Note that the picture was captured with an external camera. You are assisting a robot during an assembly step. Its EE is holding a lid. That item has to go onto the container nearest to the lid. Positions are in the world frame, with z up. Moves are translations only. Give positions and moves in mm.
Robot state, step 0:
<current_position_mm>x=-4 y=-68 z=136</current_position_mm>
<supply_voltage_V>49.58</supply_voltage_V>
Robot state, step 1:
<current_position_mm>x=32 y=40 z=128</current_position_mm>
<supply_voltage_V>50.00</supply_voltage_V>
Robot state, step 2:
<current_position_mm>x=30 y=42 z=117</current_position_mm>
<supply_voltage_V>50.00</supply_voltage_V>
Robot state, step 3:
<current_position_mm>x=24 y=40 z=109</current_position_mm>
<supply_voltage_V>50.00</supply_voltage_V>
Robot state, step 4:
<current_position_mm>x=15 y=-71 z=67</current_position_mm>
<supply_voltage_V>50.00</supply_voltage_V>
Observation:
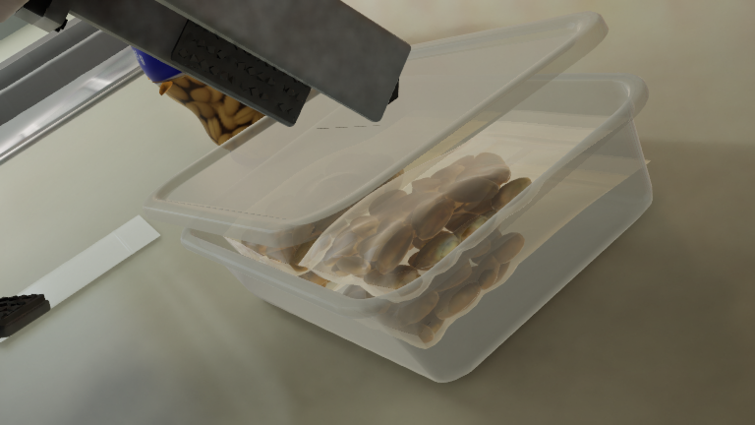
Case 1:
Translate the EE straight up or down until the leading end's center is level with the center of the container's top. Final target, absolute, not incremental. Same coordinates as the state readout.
x=15 y=-71 z=51

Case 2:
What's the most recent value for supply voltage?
50.00 V

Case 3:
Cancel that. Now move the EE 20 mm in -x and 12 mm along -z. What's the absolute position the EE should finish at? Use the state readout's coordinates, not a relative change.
x=-5 y=-71 z=55
